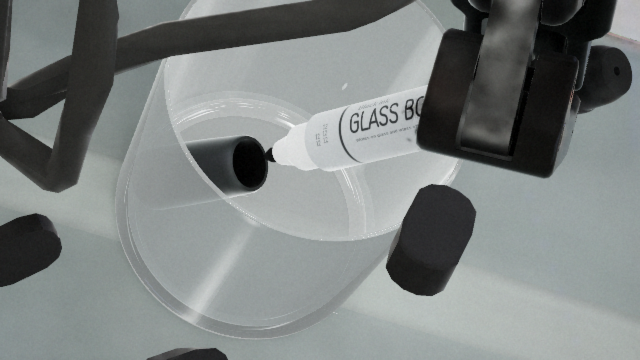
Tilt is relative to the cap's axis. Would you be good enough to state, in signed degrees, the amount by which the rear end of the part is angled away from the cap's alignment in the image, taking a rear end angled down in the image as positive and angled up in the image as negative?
-3°
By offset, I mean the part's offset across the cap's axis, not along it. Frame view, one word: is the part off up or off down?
up
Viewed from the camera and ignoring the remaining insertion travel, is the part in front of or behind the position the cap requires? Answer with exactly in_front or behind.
in_front
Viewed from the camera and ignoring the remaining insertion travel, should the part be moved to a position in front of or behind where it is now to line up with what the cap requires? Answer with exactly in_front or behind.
behind
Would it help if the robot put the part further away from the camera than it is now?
Yes
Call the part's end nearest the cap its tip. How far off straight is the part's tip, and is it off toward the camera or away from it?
5°, away from the camera
